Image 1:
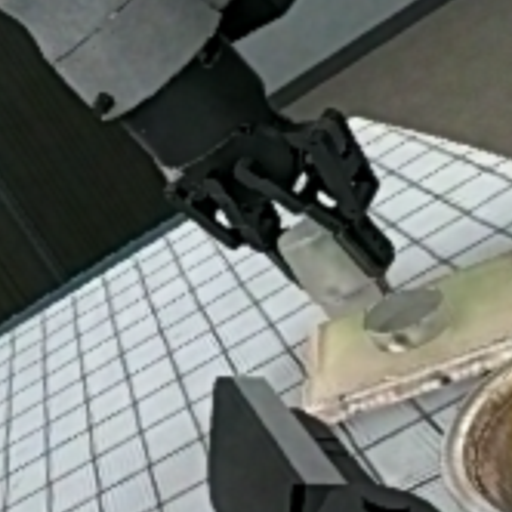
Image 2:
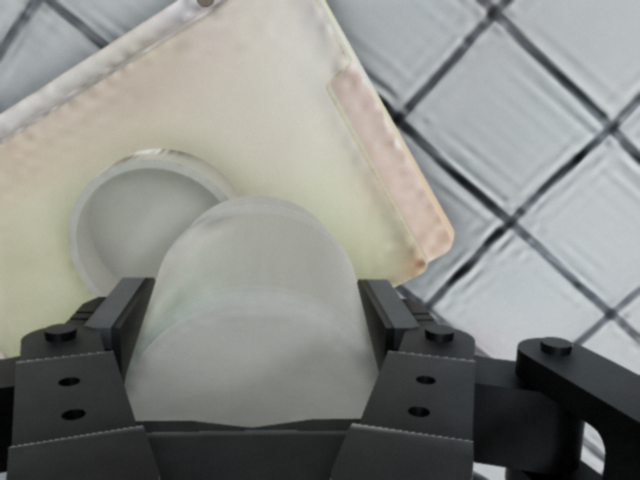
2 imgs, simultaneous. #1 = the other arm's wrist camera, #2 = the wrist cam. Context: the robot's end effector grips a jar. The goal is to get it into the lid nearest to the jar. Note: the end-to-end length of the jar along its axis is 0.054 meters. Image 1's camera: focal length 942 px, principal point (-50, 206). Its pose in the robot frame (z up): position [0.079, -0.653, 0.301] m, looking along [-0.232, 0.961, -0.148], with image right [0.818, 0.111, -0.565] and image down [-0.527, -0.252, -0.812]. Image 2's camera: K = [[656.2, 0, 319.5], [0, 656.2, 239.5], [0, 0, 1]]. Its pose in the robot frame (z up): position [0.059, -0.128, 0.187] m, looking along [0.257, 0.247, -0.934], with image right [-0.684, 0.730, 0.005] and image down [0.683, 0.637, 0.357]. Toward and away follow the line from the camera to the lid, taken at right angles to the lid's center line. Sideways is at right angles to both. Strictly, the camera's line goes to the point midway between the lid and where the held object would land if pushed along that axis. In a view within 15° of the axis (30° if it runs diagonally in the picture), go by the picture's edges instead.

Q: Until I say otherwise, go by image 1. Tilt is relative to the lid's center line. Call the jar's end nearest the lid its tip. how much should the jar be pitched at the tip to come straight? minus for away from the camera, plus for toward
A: -6°

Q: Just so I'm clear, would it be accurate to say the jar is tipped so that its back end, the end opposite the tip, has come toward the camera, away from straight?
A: No

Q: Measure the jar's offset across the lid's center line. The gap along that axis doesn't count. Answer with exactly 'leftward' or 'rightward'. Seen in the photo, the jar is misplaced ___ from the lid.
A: leftward

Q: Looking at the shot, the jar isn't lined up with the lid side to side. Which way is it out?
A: Left

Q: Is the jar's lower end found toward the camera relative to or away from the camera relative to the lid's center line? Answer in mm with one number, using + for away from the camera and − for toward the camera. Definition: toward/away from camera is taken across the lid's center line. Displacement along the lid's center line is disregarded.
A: +21.2

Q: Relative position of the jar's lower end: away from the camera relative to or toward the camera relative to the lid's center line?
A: Away
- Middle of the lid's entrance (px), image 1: (401, 310)
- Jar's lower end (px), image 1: (358, 299)
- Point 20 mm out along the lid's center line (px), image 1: (384, 282)
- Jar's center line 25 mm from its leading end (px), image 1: (336, 265)
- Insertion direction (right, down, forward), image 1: [0.57, 0.81, 0.15]
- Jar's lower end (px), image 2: (258, 271)
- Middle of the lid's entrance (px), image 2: (157, 246)
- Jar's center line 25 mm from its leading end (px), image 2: (256, 324)
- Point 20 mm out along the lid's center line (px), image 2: (137, 277)
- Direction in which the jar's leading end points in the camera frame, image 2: [-0.07, -0.43, 0.90]
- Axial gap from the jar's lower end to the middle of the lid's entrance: 7.5 mm
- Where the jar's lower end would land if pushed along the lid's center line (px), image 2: (260, 260)
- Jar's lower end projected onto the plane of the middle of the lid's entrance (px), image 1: (364, 309)

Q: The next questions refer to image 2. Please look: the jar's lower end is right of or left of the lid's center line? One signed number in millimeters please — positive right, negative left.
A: +26.6
